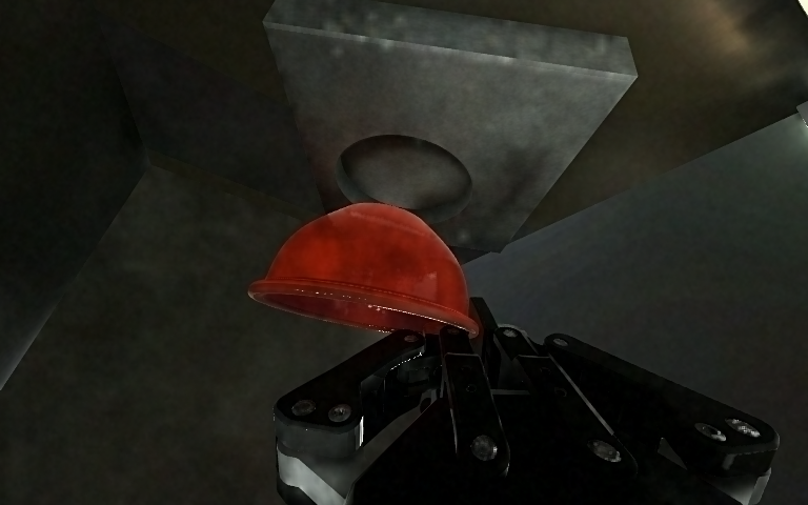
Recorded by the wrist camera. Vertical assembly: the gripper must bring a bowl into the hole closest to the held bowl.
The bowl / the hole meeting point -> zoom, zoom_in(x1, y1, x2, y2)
zoom_in(270, 50, 600, 380)
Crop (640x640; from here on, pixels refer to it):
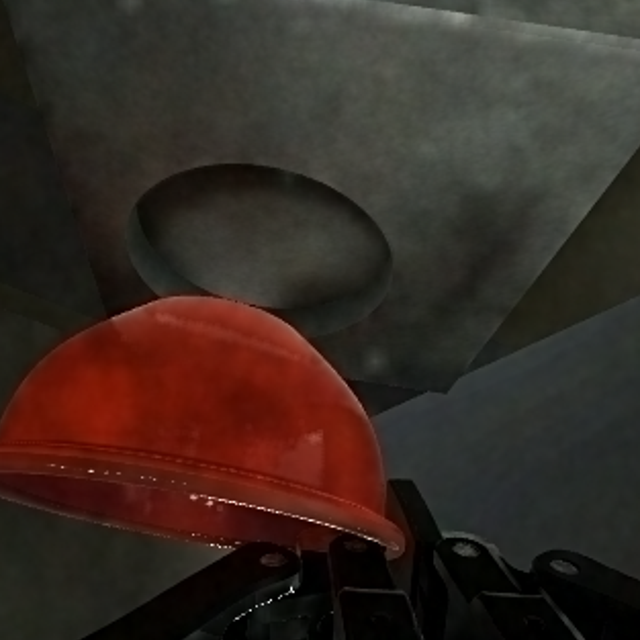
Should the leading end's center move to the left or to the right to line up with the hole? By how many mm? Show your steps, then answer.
Leading end at (221, 336), hole at (257, 268)
Gap along the axis ≈ 25.2 mm
Pushed straight in, it lands at (236, 265)
Its miss has a component of 20.9 px to the left
Scale that way ≈ 3.32 px/mm
Offset = 20.9 / 3.32 = 6.3 mm
So: 6.3 mm right
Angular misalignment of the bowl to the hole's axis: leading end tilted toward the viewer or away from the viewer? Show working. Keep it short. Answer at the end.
Leading end at (221, 336)
50 mm back along its center line: (186, 512)
If it were straight, that would be at (186, 508)
The difference has a component of 5.4 px away from the viewer
At about 0.95 px/mm, that's 5.4 / 0.95 = 5.7 mm
Its tail end leans asin(5.7 / 50) = 7° that way, so its leading end points toward the viewer
So: Toward
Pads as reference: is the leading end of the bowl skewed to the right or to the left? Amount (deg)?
7° right
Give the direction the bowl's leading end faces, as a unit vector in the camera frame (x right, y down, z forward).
[0.16, -0.93, 0.33]
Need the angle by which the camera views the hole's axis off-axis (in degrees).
53
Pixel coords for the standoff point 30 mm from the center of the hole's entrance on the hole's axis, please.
(241, 354)
